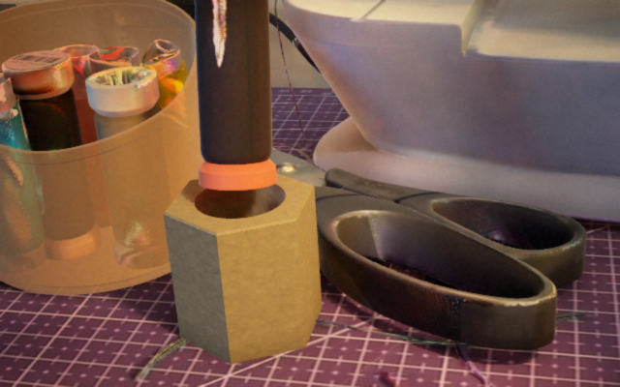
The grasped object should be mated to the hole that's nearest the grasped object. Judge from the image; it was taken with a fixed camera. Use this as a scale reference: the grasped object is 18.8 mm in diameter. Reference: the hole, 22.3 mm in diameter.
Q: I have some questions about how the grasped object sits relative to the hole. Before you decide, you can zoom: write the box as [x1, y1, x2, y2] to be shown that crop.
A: [120, 0, 470, 350]
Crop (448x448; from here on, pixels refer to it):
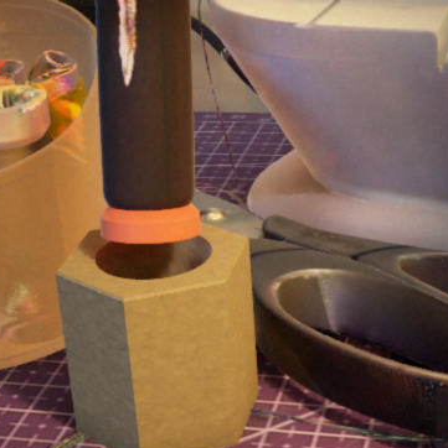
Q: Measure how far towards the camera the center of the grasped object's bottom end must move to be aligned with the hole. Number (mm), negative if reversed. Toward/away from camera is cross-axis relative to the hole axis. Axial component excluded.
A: 0.4
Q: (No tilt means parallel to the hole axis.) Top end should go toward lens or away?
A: toward
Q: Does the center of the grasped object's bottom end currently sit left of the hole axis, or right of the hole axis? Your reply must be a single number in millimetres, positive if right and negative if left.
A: -0.2
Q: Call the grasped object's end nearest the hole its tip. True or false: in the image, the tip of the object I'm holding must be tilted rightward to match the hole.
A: True
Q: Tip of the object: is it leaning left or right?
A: Left.
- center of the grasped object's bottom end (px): (150,234)
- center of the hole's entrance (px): (153,253)
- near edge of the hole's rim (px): (156,279)
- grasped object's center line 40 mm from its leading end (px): (143,20)
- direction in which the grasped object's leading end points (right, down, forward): [0.02, 0.98, 0.19]
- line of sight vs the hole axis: 65°
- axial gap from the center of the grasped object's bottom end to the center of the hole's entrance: 3.8 mm
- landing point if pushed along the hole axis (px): (152,252)
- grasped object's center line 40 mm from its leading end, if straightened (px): (129,27)
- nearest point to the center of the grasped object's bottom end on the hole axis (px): (151,235)
